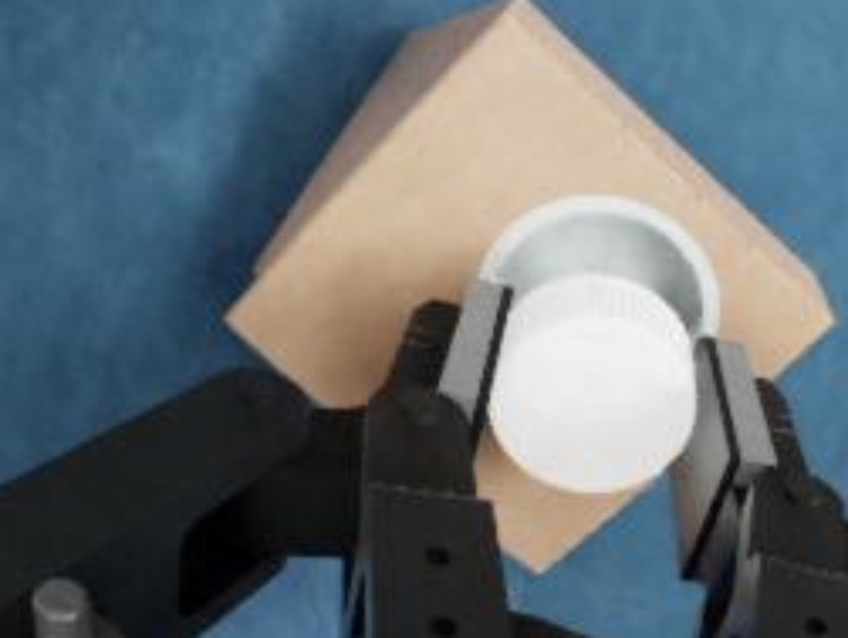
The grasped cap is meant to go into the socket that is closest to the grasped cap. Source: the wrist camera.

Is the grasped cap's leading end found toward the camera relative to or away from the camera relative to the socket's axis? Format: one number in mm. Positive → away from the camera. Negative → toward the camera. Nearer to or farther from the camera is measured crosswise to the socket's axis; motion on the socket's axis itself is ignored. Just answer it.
2
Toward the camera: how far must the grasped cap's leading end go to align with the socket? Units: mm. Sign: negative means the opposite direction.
2
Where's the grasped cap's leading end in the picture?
[592, 365]
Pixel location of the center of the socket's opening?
[596, 311]
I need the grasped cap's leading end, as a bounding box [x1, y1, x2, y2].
[493, 273, 692, 449]
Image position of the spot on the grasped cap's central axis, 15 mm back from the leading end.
[591, 410]
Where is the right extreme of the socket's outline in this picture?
[702, 319]
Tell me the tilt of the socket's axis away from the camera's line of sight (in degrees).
25 deg
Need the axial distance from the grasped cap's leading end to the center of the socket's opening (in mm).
17 mm
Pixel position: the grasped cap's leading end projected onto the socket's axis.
[593, 355]
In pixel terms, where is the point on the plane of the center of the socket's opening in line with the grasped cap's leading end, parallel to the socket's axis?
[596, 320]
